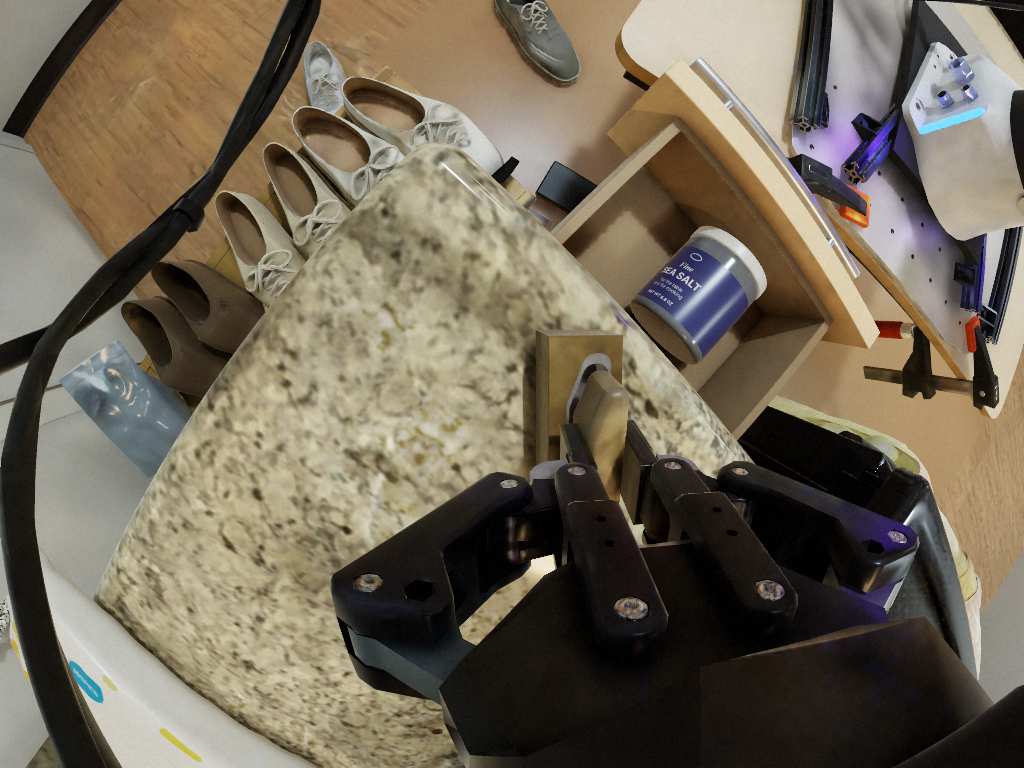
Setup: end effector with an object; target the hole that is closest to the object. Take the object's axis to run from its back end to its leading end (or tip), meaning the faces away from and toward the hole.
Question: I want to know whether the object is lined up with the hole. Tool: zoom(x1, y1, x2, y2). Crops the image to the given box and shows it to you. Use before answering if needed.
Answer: zoom(480, 310, 710, 540)
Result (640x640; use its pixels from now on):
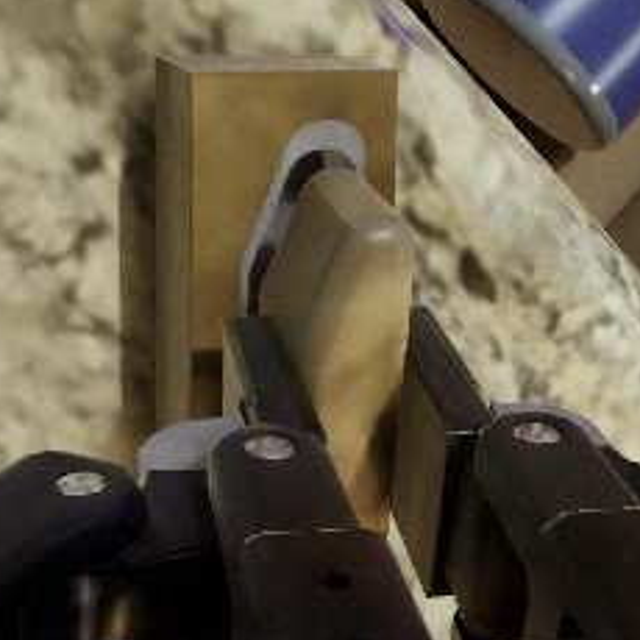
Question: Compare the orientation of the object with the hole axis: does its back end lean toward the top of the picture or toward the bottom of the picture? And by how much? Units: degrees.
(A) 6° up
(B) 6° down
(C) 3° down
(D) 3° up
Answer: B
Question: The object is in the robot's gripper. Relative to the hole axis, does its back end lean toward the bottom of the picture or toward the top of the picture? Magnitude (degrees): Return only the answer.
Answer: Down, 6°
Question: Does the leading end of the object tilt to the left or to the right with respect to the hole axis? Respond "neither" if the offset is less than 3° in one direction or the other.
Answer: Right
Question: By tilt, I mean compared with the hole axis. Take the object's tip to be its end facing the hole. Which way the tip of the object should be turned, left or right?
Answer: It should be turned to the left.
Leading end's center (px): (301, 357)
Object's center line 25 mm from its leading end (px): (337, 437)
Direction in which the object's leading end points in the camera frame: [-0.03, -0.28, 0.96]
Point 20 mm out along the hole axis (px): (337, 394)
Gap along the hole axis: 3 mm
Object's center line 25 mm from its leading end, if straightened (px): (353, 417)
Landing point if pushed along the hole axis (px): (296, 351)
